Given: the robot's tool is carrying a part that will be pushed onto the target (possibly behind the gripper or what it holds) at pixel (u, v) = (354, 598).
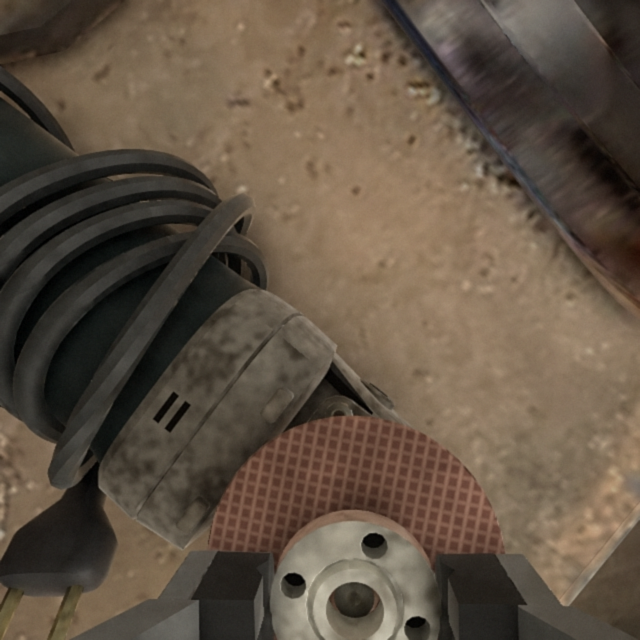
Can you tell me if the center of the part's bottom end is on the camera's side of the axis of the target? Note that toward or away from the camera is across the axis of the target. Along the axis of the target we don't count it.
yes
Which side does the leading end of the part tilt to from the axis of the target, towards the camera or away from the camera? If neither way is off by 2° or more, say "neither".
neither
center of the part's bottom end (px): (354, 590)
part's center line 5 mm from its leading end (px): (354, 607)
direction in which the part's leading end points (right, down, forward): [0.06, 0.01, 1.00]
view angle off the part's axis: 30°
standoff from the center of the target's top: 0.14 cm
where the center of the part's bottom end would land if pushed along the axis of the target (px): (354, 586)
